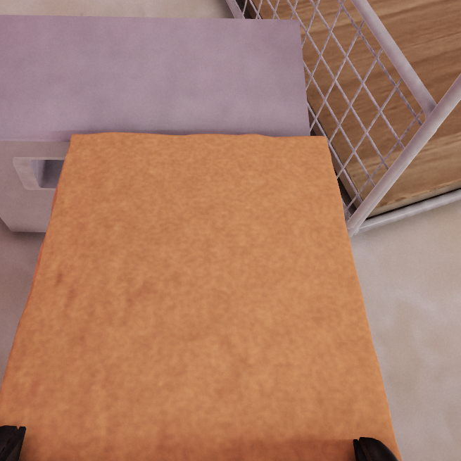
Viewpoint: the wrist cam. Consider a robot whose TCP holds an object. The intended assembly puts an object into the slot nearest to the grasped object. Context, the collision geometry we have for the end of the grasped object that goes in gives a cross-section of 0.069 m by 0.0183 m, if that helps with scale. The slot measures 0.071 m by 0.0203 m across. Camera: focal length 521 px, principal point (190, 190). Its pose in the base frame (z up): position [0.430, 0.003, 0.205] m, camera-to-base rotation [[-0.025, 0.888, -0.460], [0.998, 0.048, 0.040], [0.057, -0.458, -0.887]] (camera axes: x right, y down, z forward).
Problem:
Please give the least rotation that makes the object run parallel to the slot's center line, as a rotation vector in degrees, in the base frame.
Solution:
[0, 15, 1]
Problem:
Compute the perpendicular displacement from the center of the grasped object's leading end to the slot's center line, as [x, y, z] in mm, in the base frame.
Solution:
[0.0, -16.6, -29.7]
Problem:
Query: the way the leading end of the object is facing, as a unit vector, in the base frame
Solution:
[-0.96, 0.02, -0.26]
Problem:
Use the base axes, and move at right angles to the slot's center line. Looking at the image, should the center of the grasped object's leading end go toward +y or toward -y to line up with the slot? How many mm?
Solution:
-y, 16.6 mm
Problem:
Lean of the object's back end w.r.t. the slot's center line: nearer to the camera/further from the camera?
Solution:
Nearer
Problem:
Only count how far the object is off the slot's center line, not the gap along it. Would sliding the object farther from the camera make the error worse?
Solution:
No
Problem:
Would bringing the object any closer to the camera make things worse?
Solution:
Yes
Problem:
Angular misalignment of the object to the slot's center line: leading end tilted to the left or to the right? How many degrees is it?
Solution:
Right, 1°
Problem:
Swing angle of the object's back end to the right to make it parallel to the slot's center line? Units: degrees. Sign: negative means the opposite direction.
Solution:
1
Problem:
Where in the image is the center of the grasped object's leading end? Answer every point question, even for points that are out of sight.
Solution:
(194, 156)
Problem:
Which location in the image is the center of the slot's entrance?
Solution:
(139, 176)
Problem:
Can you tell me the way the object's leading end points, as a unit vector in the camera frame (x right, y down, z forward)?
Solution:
[0.03, -0.73, 0.68]
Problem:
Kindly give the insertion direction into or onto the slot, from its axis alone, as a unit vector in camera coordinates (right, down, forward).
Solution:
[0.02, -0.89, 0.46]
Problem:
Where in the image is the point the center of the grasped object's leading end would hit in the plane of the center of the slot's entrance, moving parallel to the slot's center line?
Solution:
(195, 127)
